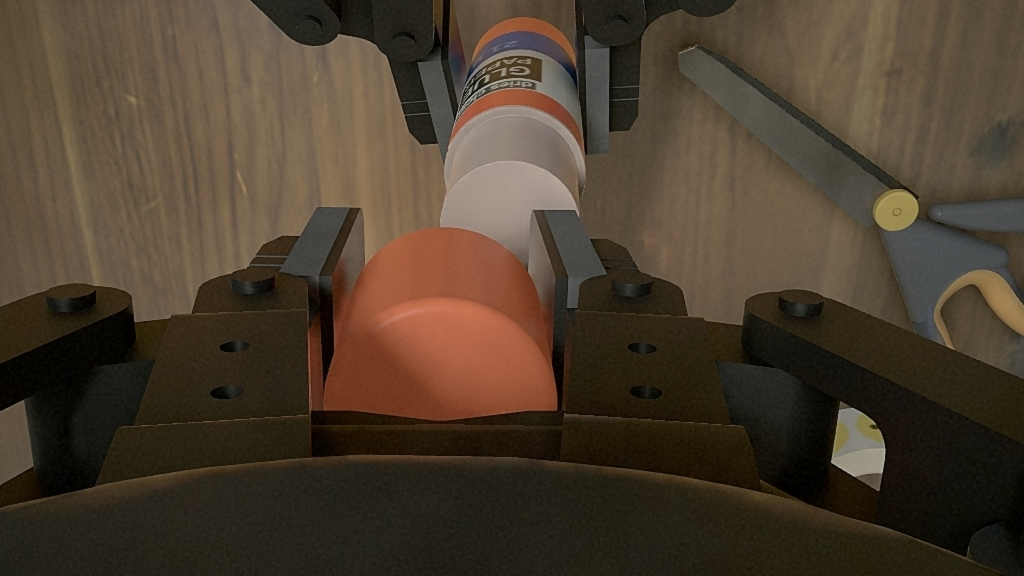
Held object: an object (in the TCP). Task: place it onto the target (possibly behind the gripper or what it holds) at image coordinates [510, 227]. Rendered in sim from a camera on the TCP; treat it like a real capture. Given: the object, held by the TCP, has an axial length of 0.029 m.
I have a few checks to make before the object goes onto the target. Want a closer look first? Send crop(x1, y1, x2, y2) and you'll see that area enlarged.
crop(250, 0, 740, 490)
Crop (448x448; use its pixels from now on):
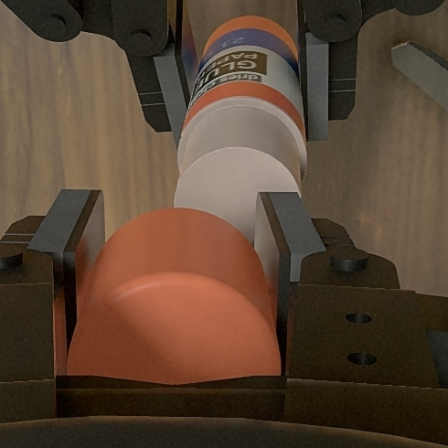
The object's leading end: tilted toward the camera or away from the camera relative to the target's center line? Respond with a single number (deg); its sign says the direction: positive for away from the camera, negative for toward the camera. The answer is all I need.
9
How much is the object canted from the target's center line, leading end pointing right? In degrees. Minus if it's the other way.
-3
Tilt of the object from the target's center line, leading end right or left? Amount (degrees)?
left, 3 deg
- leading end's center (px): [178, 292]
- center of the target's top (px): [237, 207]
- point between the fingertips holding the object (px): [180, 258]
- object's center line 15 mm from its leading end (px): [176, 331]
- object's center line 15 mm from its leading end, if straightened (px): [168, 345]
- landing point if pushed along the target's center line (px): [194, 205]
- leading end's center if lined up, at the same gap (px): [230, 294]
